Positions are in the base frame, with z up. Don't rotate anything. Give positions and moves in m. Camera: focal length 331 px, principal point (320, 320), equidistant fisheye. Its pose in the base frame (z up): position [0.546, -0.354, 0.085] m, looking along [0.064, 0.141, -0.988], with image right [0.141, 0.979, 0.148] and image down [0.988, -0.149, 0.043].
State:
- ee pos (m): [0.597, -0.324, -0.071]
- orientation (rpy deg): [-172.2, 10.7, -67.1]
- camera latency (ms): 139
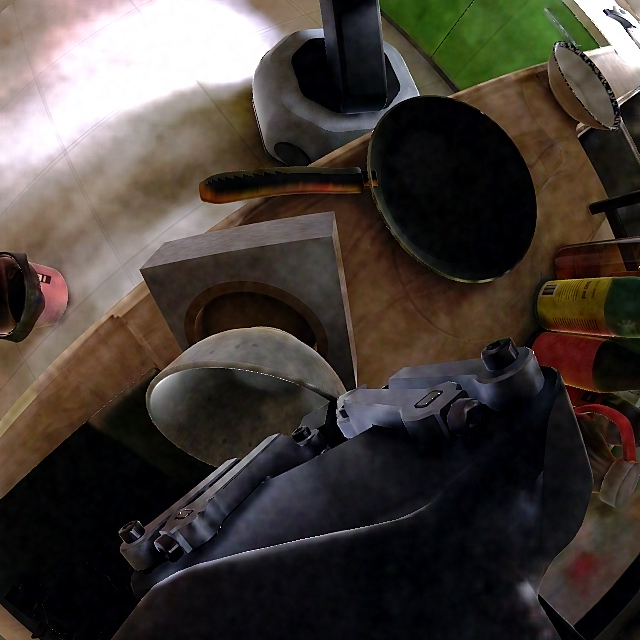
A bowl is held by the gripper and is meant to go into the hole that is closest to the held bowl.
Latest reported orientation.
[-172.2, 10.7, -67.1]
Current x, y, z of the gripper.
[0.597, -0.324, -0.071]
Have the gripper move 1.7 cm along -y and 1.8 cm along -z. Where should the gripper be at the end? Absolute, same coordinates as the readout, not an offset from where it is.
[0.597, -0.341, -0.089]
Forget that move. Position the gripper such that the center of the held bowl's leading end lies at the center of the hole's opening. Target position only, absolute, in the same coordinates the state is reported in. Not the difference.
[0.591, -0.334, -0.099]
